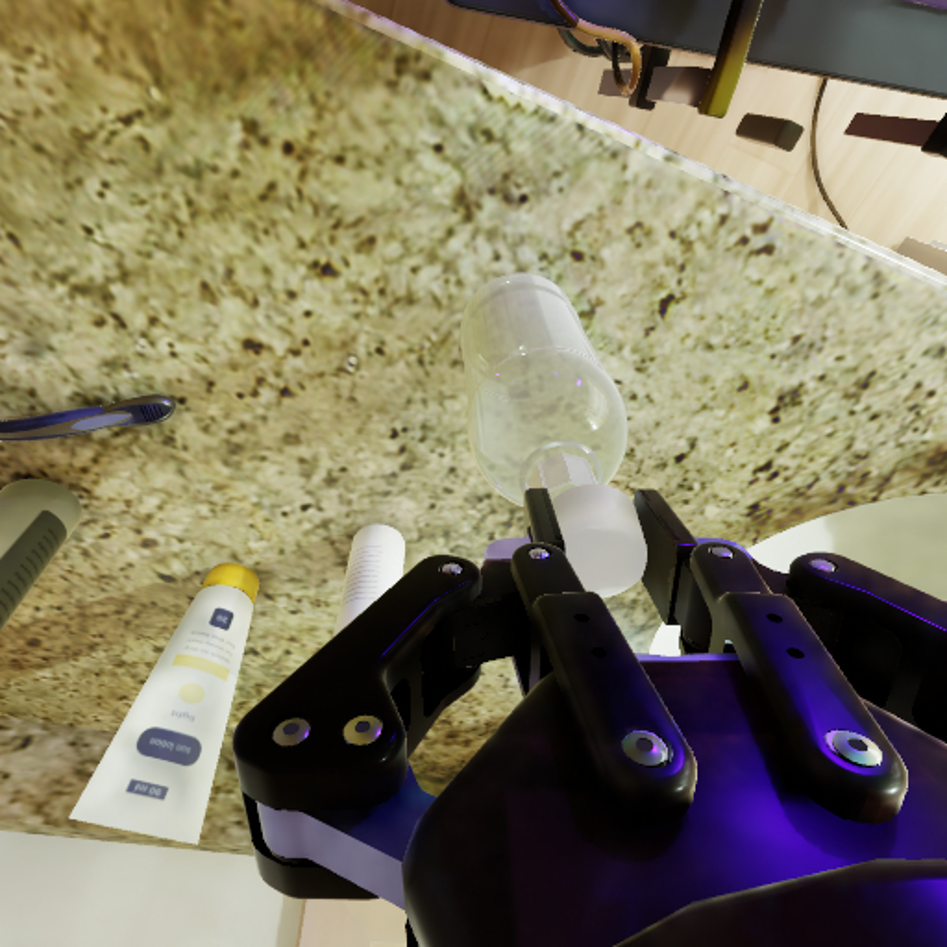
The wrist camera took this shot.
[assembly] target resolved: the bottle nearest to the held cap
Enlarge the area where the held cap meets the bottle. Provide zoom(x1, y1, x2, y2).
zoom(500, 400, 690, 590)
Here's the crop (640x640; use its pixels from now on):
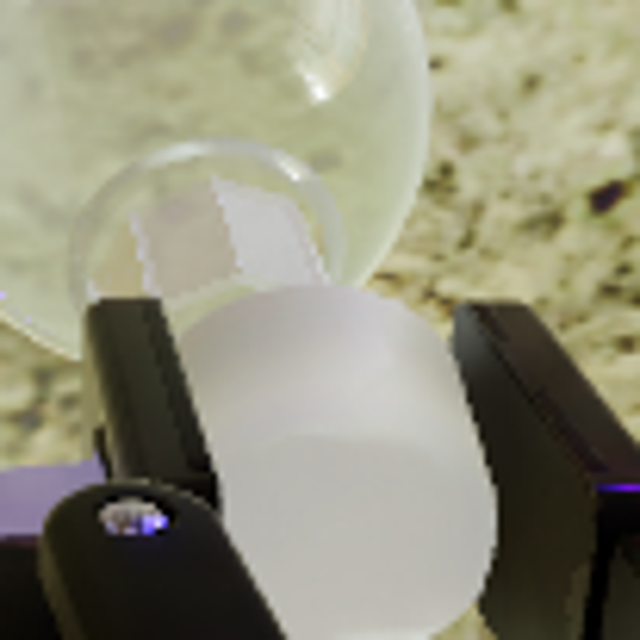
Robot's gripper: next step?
Swing the held cap's rear end 4 degrees right, pivoting on its leading end. Shift the held cap 0.43 cm left and 0.21 cm farther from the camera. Then slide it straight on.
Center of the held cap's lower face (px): (299, 409)
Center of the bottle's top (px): (237, 371)
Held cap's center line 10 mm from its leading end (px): (316, 487)
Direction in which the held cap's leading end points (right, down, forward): [0.02, -0.58, 0.81]
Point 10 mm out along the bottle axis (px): (258, 441)
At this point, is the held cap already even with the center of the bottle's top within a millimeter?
No
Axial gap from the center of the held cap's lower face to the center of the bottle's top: 0.99 cm
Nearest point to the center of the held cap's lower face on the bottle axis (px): (258, 440)
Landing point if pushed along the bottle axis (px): (276, 341)
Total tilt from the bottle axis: 4 degrees
